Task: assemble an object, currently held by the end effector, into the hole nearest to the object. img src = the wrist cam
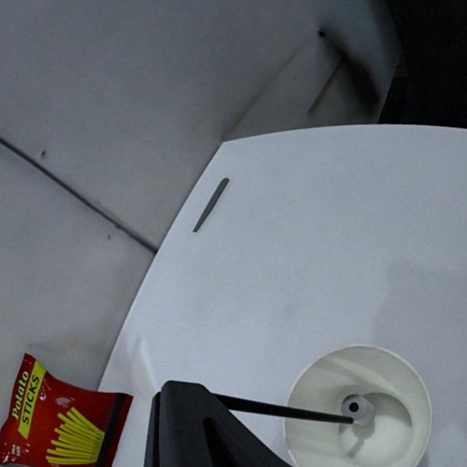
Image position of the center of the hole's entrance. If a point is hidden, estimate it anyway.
[353, 407]
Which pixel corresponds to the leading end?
[349, 420]
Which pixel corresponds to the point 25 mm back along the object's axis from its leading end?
[329, 418]
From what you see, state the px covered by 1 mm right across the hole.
1.6
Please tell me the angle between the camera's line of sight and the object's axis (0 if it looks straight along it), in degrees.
25
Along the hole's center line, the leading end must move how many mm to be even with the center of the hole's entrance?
Hard to tell from nearly end-on: about 0 to 11 mm. A side view would settle it.
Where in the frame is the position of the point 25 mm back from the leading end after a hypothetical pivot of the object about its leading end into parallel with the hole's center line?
[339, 416]
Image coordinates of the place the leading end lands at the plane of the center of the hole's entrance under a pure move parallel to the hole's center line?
[351, 421]
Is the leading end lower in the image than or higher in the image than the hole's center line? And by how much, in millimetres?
8 mm lower
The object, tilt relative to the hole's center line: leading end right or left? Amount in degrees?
12° right
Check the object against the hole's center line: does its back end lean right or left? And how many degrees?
12° left
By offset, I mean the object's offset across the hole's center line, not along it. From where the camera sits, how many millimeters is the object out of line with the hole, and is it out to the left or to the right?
2 mm, to the left
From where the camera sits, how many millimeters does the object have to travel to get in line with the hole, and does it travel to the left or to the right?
2 mm, to the right
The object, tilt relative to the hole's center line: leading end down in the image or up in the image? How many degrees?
1° up
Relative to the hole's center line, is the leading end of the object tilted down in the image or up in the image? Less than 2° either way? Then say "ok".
ok
